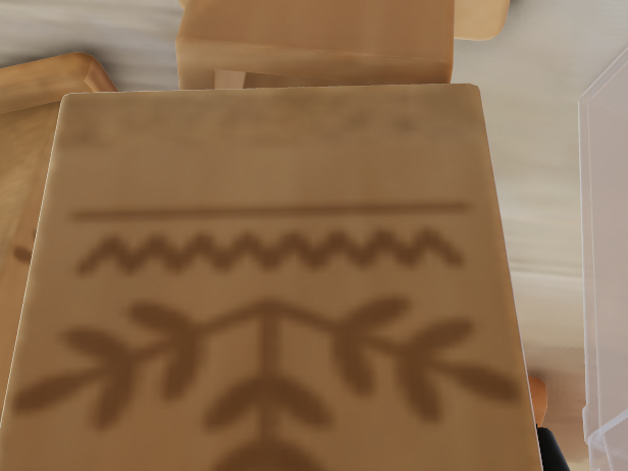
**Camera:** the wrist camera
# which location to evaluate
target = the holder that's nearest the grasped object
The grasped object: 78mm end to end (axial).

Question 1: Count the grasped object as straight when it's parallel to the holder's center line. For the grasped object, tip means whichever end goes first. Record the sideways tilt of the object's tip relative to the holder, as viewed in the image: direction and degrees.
Left, 7°

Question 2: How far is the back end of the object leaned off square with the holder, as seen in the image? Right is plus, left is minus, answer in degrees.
7°

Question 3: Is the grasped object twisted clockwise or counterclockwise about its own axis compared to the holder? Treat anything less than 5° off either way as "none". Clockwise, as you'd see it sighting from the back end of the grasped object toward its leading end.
none

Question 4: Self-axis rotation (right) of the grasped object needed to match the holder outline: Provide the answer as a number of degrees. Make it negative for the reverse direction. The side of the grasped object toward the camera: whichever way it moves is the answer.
3

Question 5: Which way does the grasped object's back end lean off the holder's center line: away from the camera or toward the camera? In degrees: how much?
0°

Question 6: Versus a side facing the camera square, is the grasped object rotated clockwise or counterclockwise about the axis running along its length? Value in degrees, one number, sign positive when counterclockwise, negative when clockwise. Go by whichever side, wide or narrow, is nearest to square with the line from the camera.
3

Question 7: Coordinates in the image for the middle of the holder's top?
(309, 144)

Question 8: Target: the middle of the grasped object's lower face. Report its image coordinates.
(280, 215)

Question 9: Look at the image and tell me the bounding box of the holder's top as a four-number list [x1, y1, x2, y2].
[171, 37, 456, 236]

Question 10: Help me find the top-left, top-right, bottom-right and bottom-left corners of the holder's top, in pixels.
(171, 37), (456, 62), (428, 236), (186, 213)

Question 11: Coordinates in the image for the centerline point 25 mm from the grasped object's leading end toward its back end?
(279, 417)

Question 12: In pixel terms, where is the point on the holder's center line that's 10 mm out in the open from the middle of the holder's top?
(300, 208)

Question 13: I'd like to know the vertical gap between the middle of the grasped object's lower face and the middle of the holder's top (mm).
11.4 mm

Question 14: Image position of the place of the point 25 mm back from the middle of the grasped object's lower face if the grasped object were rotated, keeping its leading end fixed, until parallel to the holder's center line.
(249, 414)

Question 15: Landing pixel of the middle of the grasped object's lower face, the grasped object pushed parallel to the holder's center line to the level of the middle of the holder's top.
(292, 142)
